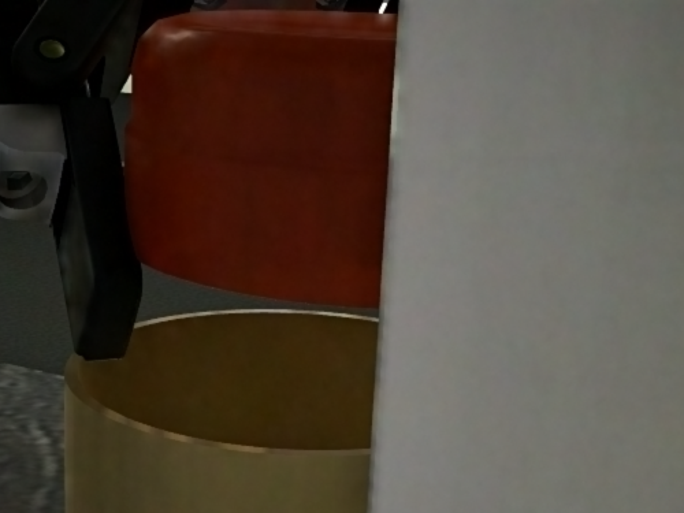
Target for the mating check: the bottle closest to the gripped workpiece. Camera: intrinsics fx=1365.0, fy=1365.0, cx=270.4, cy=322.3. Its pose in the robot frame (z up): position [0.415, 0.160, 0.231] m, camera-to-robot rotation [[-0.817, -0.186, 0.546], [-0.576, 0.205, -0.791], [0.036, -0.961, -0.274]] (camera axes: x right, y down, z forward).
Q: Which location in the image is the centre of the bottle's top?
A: (291, 370)
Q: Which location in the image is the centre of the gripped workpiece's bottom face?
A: (362, 248)
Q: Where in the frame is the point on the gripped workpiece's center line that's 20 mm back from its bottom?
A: (369, 120)
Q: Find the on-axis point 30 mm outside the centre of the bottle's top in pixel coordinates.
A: (299, 173)
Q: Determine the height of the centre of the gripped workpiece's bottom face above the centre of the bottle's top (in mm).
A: 16.3 mm
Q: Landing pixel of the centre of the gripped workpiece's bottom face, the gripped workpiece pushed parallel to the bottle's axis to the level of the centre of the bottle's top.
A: (357, 348)
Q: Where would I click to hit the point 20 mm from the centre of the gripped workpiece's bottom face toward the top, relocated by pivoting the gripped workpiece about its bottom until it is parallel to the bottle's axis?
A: (369, 120)
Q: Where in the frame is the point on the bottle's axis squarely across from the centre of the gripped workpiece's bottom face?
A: (295, 265)
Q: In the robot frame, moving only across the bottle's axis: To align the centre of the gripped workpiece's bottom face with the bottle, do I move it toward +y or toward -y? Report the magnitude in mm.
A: +y, 16.6 mm
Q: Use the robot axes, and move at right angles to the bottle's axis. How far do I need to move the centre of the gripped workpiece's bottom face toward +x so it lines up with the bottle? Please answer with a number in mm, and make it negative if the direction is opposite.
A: +1.4
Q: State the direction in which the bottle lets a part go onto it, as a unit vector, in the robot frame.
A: [0.00, 0.00, -1.00]
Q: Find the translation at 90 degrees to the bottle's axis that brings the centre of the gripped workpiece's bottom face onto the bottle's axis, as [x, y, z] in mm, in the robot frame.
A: [1.4, 16.6, 0.0]
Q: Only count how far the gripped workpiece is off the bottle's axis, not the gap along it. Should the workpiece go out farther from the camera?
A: No
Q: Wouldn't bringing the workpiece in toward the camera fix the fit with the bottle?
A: Yes
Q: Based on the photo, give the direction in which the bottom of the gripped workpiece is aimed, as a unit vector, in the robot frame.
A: [0.00, 0.00, -1.00]
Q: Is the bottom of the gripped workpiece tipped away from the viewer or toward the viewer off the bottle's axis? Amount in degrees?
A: 0°
